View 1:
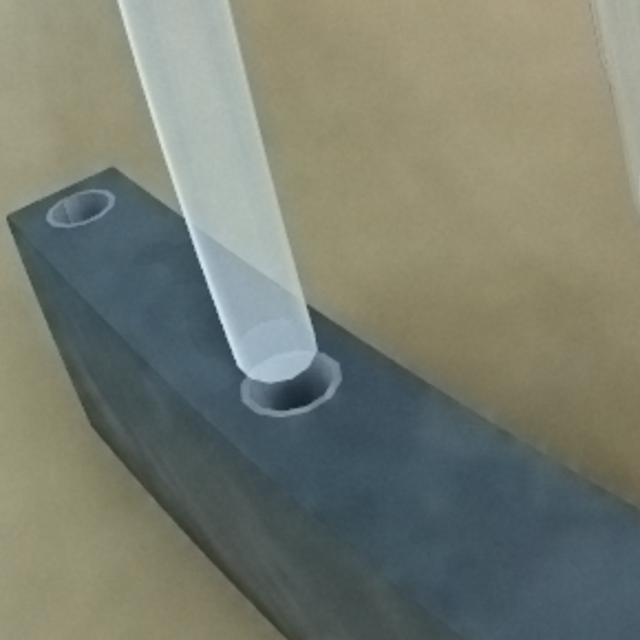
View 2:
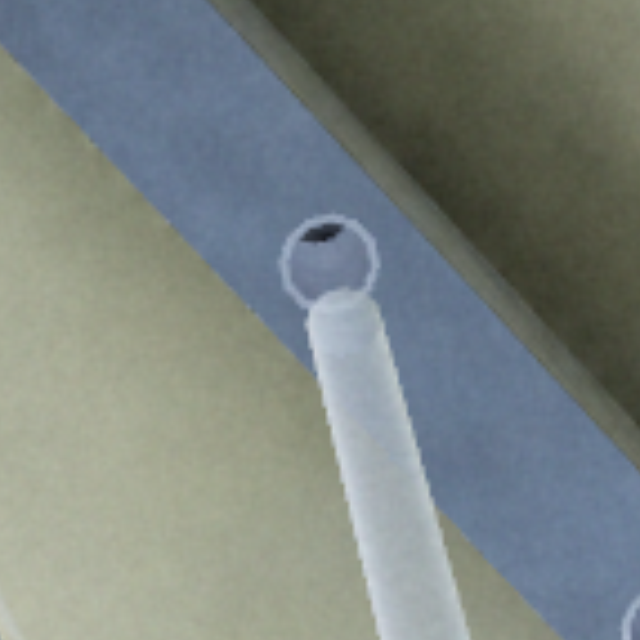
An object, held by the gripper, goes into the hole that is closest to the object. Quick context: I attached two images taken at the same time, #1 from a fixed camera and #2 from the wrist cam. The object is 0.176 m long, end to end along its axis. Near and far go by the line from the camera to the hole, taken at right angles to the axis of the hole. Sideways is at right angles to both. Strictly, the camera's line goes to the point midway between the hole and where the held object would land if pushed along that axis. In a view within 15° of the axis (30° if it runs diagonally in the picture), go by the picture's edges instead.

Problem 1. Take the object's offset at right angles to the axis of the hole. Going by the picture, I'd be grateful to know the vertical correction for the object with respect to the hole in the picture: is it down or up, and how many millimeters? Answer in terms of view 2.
Up, 3 mm

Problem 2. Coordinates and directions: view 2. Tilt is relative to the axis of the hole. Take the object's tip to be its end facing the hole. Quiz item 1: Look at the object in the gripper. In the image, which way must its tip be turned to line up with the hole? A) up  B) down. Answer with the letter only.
B

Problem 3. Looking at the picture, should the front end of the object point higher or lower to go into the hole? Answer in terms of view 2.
lower

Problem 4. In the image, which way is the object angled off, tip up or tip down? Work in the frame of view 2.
Tip up

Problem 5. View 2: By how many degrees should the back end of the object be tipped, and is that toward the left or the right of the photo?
4°, toward the left.

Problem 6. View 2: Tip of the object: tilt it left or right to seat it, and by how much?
Right by 4°

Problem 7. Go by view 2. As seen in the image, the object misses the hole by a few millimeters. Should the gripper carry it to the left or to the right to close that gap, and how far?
To the left, 1 mm
